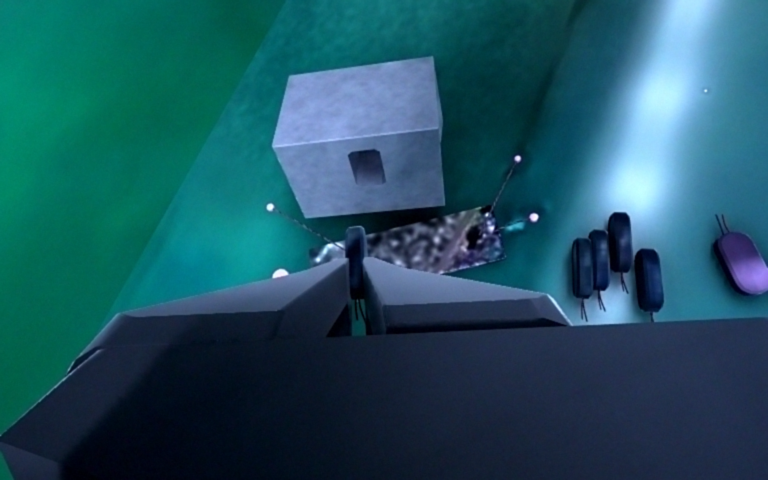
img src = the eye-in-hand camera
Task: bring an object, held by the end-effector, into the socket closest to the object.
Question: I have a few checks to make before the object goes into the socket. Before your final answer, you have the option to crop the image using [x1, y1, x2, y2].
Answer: [230, 40, 520, 330]
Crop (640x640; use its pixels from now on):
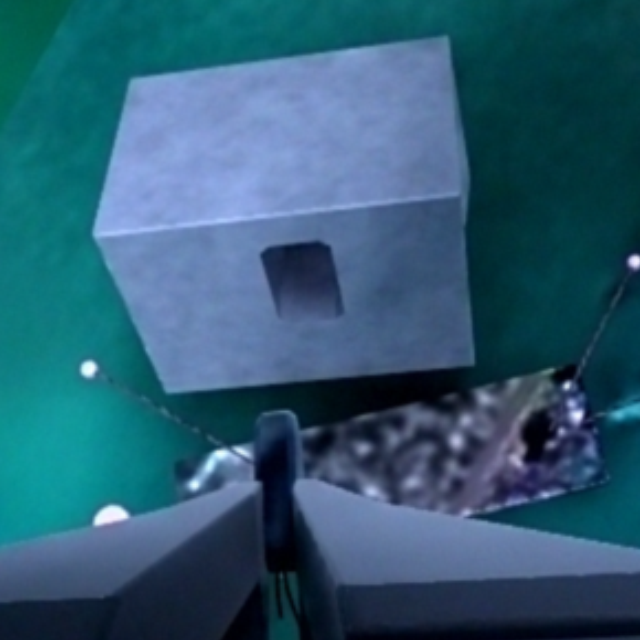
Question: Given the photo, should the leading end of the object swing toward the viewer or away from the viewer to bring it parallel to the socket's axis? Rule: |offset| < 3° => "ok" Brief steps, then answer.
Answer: If it were straight, the object would be seen about 52° from end-on
It's seen about 53° from end-on
Its tail end leans 53 - 52 = 1° away from the viewer, so its leading end points toward the viewer
=> ok
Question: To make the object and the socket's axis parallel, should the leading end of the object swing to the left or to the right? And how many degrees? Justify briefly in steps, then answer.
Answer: Leading end at (279, 422)
20 mm back along its center line: (281, 553)
If it were straight, that would be at (270, 552)
The difference has a component of 11.3 px to the right
At about 8.3 px/mm, that's 11.3 / 8.3 = 1.4 mm
Its tail end leans asin(1.4 / 20) = 4° that way, so its leading end points to the left
=> 4° right
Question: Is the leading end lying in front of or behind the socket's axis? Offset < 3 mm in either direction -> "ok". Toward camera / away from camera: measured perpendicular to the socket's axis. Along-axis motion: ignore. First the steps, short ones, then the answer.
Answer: Leading end at (279, 422), socket at (303, 284)
Gap along the axis ≈ 27.2 mm
Pushed straight in, it lands at (289, 278)
Its miss has a component of 4.8 px toward the viewer
Scale that way ≈ 4.88 px/mm
Offset = 4.8 / 4.88 = 1.0 mm
=> ok
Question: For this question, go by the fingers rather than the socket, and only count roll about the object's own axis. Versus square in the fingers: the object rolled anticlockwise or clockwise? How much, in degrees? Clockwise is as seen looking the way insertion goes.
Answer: 6° anticlockwise
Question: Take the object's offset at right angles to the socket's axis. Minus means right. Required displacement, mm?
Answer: -2.2 mm
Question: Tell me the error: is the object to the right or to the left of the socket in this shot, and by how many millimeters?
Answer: To the left, 2.2 millimeters
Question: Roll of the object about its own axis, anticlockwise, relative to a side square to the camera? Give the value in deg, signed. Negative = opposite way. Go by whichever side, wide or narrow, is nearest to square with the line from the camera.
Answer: +8
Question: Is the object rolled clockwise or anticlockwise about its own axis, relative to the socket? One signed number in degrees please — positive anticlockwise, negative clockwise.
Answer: -3
